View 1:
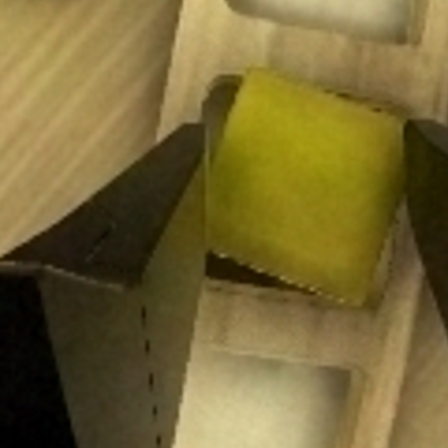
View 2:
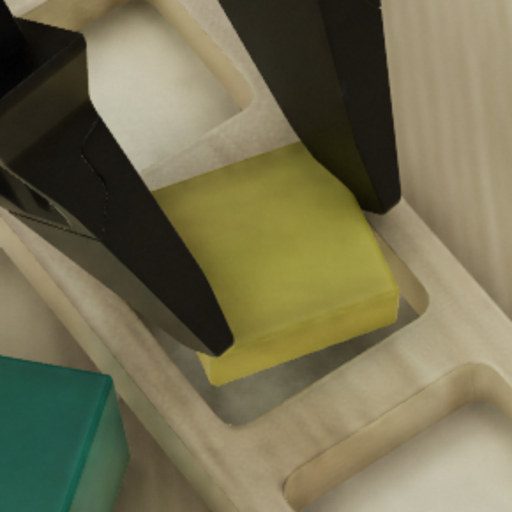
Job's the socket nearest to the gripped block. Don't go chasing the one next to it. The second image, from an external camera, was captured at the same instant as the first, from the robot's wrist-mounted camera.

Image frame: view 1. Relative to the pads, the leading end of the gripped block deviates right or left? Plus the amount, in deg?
0°
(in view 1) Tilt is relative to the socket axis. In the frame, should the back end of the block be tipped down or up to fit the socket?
down
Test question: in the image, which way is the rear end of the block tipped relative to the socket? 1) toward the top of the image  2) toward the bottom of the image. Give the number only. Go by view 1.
1
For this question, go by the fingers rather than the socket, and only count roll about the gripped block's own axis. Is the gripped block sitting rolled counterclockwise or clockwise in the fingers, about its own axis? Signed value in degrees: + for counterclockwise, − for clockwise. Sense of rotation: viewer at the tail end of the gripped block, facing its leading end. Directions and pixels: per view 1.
-22
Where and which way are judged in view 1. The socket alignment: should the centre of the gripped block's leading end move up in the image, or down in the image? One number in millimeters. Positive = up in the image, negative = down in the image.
-1
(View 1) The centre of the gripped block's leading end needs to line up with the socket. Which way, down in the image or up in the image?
down
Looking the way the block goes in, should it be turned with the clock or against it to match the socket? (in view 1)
Against it
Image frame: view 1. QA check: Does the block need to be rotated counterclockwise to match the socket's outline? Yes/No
Yes
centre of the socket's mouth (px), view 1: (296, 194)
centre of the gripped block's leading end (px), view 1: (299, 190)
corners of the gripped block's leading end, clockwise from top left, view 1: (248, 79), (408, 140), (350, 304), (181, 240)
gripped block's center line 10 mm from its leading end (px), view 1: (305, 183)
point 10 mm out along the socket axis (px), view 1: (304, 195)
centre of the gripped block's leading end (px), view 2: (268, 275)
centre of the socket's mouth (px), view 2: (267, 285)
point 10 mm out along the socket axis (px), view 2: (261, 250)
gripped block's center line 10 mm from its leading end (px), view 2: (269, 244)
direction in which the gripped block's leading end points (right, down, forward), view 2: [-0.09, 0.51, 0.86]
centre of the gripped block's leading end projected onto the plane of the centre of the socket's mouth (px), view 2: (270, 287)
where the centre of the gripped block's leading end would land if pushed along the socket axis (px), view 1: (296, 190)
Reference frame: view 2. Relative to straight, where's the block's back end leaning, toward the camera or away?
It's leaning toward the camera.
